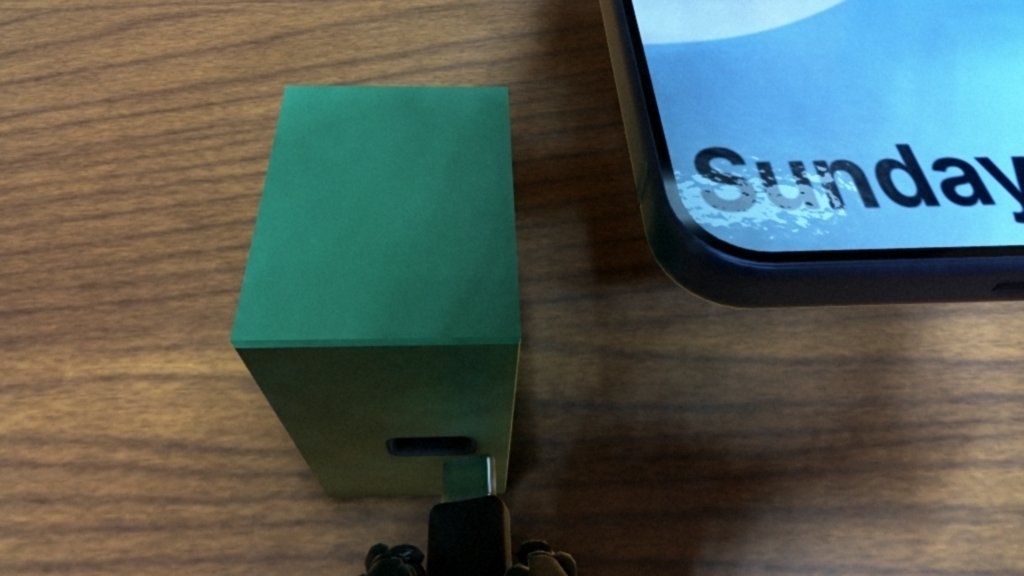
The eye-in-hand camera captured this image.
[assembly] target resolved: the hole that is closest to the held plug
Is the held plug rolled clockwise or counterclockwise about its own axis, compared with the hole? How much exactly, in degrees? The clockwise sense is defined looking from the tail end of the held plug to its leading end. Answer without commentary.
17 degrees counterclockwise
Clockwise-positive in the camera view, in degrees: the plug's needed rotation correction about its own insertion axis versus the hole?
17°
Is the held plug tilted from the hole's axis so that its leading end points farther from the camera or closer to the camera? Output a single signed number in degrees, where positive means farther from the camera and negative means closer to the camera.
10
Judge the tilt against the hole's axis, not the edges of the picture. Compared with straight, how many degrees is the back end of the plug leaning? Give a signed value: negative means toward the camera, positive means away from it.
-10°
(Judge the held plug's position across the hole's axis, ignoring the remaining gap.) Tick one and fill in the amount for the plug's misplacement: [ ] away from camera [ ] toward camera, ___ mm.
Toward camera, 1.7 mm
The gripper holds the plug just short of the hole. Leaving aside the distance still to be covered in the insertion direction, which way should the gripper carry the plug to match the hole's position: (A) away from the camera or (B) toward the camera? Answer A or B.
A
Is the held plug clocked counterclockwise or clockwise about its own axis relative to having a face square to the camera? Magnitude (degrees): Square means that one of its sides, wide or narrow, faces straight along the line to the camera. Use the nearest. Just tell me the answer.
18 degrees counterclockwise
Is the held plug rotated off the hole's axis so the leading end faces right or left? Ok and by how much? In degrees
0 degrees
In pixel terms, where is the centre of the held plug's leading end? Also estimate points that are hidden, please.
[468, 458]
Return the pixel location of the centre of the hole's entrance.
[431, 446]
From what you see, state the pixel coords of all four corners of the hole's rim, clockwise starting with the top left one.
[387, 438], [472, 436], [473, 454], [393, 456]
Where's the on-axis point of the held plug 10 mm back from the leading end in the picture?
[468, 520]
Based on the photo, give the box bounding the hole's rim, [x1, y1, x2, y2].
[387, 436, 473, 456]
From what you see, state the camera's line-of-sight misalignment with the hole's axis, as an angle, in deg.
69
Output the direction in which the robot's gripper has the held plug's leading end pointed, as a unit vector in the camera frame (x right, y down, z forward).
[-0.05, -0.72, 0.69]
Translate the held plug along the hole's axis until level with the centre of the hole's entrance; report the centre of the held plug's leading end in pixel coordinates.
[468, 442]
